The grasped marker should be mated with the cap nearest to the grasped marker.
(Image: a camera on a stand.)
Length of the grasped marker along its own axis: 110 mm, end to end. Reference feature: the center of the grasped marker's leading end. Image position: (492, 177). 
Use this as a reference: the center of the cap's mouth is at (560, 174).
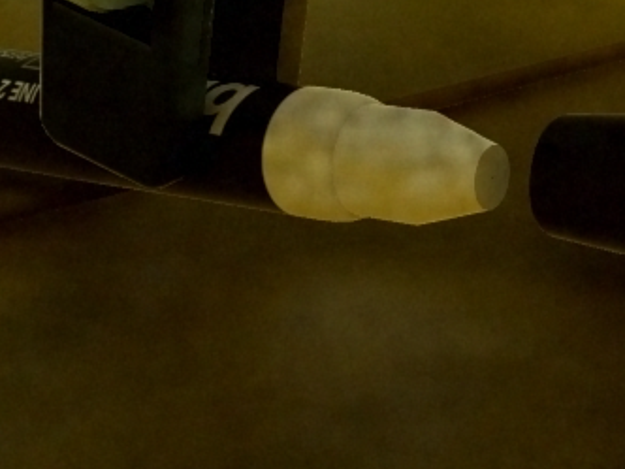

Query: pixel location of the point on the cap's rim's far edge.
(585, 178)

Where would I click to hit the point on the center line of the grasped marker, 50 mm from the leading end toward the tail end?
(188, 134)

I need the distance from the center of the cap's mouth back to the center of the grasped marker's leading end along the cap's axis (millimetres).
6 mm

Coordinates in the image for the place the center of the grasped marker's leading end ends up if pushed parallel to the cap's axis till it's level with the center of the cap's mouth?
(537, 183)

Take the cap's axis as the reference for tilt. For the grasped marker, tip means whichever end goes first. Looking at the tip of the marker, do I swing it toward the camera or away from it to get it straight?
Away

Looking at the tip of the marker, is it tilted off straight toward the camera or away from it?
Toward

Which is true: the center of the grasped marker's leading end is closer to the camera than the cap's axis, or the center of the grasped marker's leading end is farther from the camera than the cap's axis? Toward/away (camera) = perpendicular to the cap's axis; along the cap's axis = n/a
closer

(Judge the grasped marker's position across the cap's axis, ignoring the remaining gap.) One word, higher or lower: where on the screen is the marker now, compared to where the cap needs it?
lower

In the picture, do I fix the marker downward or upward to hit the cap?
Fix it upward in the picture.

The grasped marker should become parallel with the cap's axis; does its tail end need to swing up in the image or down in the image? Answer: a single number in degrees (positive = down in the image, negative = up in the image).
1
